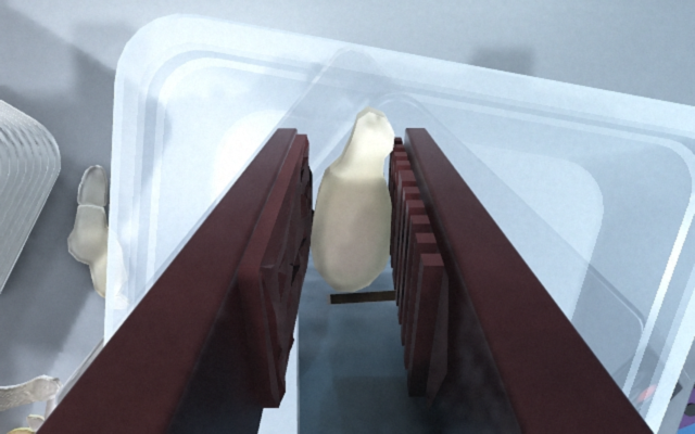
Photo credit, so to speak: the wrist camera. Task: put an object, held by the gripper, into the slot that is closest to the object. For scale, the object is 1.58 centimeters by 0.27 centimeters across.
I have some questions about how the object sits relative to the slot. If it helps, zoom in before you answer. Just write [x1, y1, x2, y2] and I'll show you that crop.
[150, 80, 490, 420]
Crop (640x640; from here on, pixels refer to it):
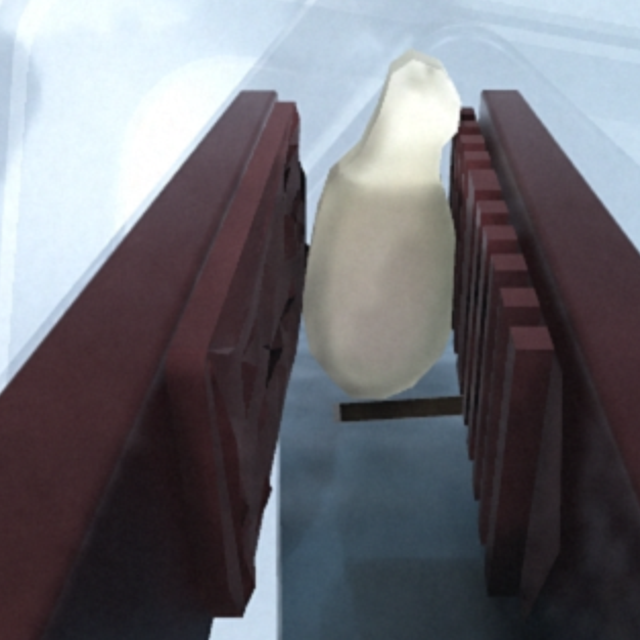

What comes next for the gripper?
Swing the object's rear end 8° left and 10° farther from the camera, pivoting on its leading end. Shift the object 0.0054 m right and 0.0015 m farther from the camera. Then slide it straight in.

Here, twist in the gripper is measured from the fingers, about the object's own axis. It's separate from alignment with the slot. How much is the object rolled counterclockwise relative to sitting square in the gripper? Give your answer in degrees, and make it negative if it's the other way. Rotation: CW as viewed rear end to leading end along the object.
10

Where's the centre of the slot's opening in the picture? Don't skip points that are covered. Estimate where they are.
(421, 407)

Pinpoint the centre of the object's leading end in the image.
(371, 392)

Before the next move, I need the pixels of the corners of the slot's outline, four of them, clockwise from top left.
(337, 403), (495, 394), (509, 411), (341, 422)

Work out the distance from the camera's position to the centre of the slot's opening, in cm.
8.0 cm

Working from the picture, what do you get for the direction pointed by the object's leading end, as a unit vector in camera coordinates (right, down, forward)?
[-0.12, 0.92, 0.38]

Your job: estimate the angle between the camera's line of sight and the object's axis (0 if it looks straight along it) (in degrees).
57°

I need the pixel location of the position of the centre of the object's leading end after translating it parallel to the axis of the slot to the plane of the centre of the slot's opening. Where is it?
(371, 412)

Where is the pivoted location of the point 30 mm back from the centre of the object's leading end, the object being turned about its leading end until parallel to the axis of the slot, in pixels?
(368, 102)
